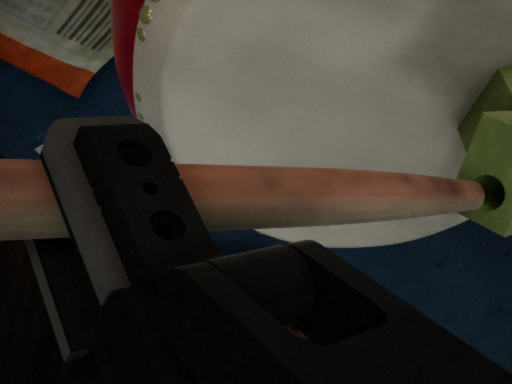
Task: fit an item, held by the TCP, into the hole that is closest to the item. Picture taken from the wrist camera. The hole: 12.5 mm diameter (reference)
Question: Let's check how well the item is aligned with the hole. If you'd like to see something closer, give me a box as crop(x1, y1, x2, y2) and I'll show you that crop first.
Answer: crop(382, 120, 512, 250)
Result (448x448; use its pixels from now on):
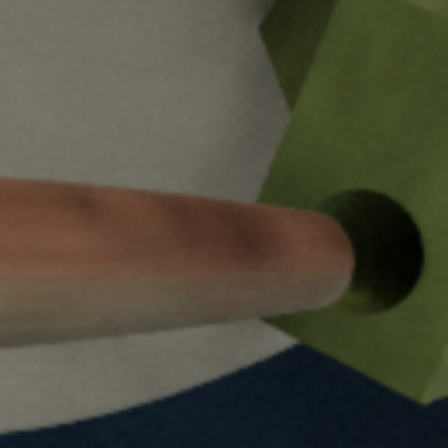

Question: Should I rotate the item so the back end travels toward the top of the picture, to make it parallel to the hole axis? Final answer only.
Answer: no

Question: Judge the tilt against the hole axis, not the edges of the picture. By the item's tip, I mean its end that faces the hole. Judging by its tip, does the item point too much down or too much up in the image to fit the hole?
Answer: down

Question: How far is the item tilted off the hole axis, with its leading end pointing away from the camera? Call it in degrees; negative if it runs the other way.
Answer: -9

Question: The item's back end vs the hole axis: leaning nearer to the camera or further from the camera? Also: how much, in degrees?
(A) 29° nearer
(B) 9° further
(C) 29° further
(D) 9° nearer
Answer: B

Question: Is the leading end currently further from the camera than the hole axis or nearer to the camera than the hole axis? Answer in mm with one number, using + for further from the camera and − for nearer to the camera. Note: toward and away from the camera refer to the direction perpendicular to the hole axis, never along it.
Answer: 0

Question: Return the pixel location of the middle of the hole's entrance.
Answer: (360, 251)

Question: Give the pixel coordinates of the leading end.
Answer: (320, 260)

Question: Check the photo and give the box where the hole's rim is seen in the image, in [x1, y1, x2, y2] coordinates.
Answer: [299, 189, 423, 314]

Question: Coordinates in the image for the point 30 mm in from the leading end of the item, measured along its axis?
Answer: (109, 261)

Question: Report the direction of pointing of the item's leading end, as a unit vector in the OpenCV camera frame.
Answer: [0.82, 0.00, 0.57]

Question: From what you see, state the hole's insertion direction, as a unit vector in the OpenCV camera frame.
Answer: [0.69, -0.11, 0.71]

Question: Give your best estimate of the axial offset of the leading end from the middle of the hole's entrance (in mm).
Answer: 9 mm

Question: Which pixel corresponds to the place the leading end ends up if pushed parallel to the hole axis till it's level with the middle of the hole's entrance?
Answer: (359, 249)

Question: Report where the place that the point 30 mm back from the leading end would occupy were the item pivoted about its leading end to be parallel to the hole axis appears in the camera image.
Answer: (167, 301)
